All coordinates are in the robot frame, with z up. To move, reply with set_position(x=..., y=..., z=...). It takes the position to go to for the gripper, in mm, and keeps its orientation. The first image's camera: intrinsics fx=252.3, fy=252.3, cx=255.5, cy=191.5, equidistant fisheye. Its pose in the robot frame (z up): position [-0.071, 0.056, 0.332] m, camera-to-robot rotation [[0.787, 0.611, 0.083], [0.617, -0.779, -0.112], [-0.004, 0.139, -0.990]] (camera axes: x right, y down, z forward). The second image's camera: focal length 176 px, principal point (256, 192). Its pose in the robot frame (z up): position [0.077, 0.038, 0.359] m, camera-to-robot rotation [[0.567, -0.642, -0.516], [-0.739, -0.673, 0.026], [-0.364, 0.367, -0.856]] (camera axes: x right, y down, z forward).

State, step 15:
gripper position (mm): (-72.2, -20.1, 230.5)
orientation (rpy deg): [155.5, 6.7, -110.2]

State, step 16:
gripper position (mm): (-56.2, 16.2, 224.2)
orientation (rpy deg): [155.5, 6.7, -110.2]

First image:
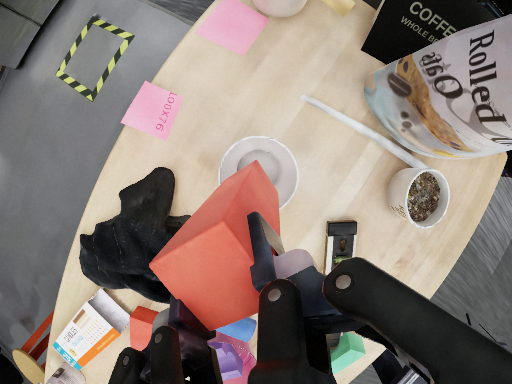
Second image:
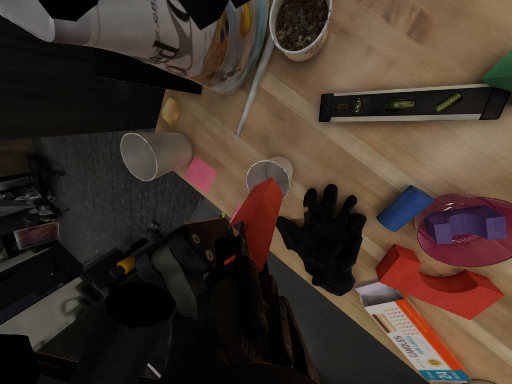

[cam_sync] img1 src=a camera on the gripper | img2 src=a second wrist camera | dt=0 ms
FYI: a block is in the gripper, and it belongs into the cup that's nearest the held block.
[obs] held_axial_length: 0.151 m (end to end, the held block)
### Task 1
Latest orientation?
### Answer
[155.5, 6.7, -110.2]

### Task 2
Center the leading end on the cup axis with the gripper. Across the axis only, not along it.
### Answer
set_position(x=-56.2, y=26.1, z=224.2)

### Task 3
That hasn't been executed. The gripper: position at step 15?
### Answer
(-72.2, -20.1, 230.5)

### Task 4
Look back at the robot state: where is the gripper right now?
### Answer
(-56.2, 16.2, 224.2)

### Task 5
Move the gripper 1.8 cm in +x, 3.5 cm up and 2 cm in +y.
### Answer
set_position(x=-38.2, y=36.2, z=259.2)
